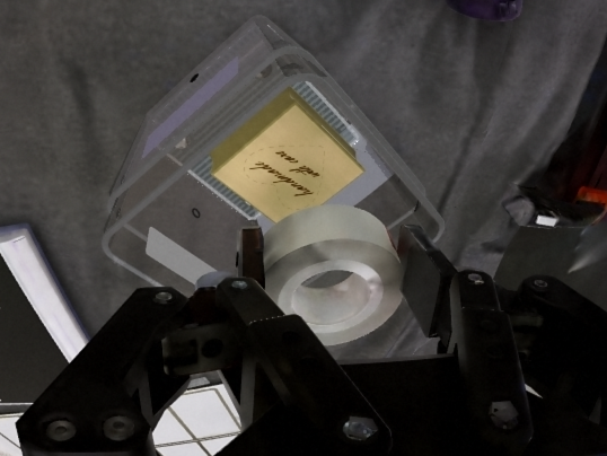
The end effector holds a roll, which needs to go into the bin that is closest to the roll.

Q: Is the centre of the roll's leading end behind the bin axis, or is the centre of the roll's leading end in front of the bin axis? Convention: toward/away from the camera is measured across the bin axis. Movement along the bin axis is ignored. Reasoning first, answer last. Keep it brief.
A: Leading end at (323, 261), bin at (283, 241)
Gap along the axis ≈ 5.7 mm
Pushed straight in, it lands at (320, 251)
Its miss has a component of 19.6 px away from the viewer
Scale that way ≈ 1.85 px/mm
Offset = 19.6 / 1.85 = 10.6 mm
Final answer: behind

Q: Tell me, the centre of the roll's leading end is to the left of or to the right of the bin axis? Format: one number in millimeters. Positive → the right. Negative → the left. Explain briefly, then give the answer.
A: Leading end at (323, 261), bin at (283, 241)
Gap along the axis ≈ 5.7 mm
Pushed straight in, it lands at (320, 251)
Its miss has a component of 32.3 px to the right
Scale that way ≈ 2.68 px/mm
Offset = 32.3 / 2.68 = 12.1 mm
Final answer: 12.1

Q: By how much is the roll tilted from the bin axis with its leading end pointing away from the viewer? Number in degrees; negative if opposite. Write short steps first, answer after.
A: If it were straight, the roll would be seen about 49° from end-on
It's seen about 44° from end-on
Its rear end leans 49 - 44 = 5° toward the viewer, so its leading end points away from the viewer
Final answer: 5

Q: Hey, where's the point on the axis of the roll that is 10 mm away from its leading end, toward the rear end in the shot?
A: (327, 280)

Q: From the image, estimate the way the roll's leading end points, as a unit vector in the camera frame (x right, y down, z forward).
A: [0.02, -0.53, 0.85]

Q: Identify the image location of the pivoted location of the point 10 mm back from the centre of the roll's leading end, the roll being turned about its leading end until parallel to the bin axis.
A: (329, 281)
